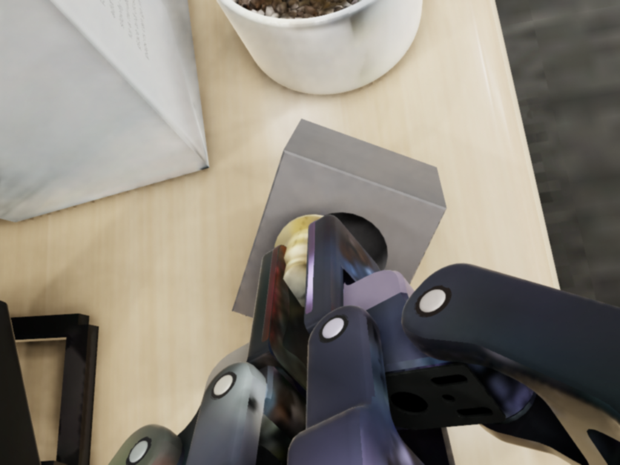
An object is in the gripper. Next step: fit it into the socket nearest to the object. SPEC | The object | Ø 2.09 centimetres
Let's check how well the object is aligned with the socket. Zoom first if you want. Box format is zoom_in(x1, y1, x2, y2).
zoom_in(200, 150, 440, 390)
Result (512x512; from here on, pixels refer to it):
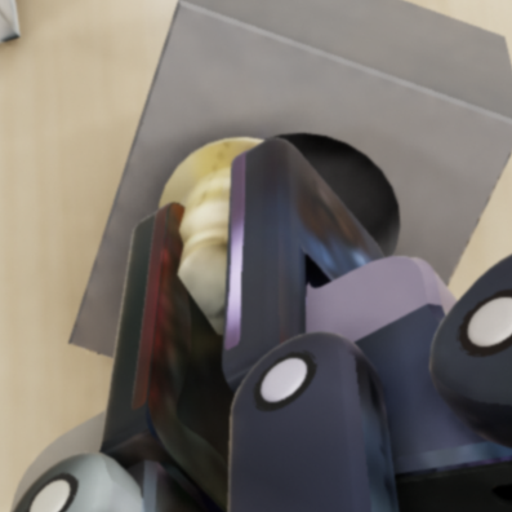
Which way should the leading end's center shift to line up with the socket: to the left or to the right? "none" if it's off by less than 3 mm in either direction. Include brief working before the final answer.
Leading end at (245, 221), socket at (303, 221)
Gap along the axis ≈ 3.3 mm
Pushed straight in, it lands at (248, 209)
Its miss has a component of 56.2 px to the left
Scale that way ≈ 8.15 px/mm
Offset = 56.2 / 8.15 = 6.9 mm
So: right
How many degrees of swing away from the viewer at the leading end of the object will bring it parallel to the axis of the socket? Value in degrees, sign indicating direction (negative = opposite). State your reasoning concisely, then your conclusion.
If it were straight, the object would be seen about 28° from end-on
It's seen about 20° from end-on
Its rear end leans 28 - 20 = 8° toward the viewer, so its leading end points away from the viewer
So: -8
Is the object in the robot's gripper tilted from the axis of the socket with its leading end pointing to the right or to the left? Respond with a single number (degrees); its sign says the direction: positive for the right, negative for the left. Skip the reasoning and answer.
4
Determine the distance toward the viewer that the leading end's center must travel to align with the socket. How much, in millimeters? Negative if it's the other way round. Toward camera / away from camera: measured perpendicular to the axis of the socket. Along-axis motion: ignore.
-0.1
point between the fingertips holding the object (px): (260, 243)
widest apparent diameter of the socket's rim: 193 px
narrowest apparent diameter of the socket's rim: 170 px
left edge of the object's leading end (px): (161, 202)
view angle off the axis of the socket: 27 deg
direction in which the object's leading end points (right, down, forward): [0.17, -0.27, 0.95]
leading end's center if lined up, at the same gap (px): (301, 234)
